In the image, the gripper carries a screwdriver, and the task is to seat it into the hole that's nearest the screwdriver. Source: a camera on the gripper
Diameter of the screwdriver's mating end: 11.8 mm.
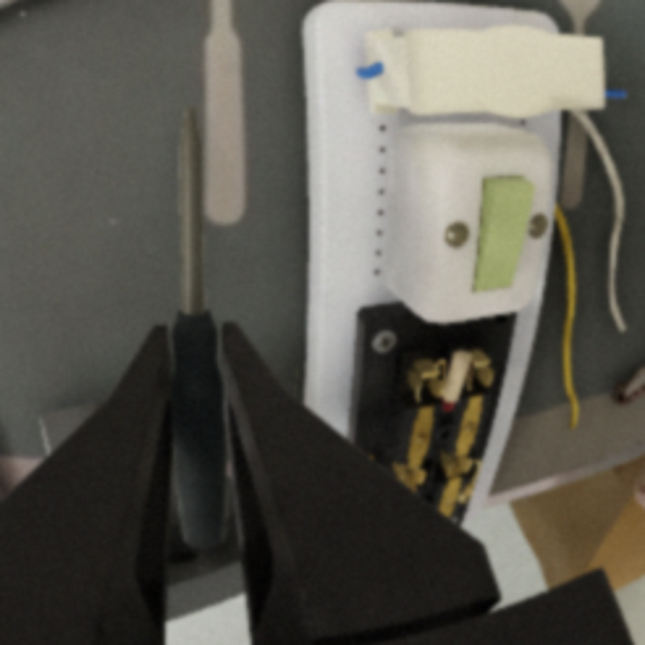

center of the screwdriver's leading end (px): [204, 540]
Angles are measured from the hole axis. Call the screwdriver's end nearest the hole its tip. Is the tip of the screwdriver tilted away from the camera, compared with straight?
No
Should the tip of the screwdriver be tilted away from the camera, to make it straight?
Yes
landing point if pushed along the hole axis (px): [204, 542]
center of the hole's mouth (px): [177, 543]
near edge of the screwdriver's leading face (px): [205, 552]
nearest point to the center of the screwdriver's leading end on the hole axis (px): [177, 541]
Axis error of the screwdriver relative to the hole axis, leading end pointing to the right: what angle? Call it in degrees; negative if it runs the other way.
0
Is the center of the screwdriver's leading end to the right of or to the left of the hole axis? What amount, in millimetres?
right, 7.0 mm
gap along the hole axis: 0.8 mm
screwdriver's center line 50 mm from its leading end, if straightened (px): [198, 389]
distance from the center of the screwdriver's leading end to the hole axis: 7.0 mm
